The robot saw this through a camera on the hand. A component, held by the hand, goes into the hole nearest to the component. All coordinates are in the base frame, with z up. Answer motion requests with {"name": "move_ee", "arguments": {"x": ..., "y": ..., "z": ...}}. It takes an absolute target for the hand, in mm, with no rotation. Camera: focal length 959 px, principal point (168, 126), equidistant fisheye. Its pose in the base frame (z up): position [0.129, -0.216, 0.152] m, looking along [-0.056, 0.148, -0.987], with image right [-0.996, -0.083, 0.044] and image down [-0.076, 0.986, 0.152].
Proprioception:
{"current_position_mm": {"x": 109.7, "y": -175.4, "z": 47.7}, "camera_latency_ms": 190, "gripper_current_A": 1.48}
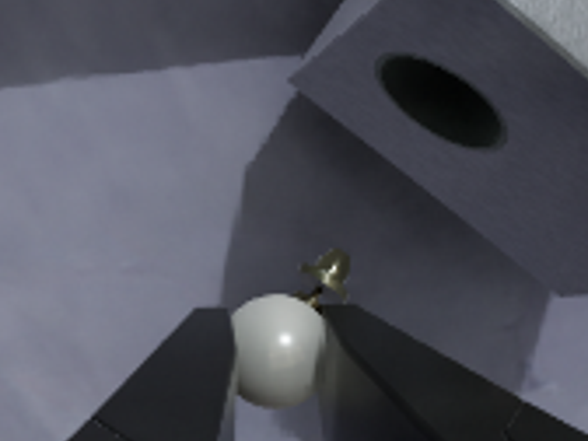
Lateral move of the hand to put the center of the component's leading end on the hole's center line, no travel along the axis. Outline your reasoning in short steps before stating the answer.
Now at {"x": 109.7, "y": -175.4, "z": 47.7}
Move by {"x": 0.3, "y": -1.3, "z": 2.4}
x: 109.7 + 0.3 = 110.0
y: -175.4 - 1.3 = -176.7
z: 47.7 + 2.4 = 50.1
So: {"name": "move_ee", "arguments": {"x": 110.0, "y": -176.7, "z": 50.1}}
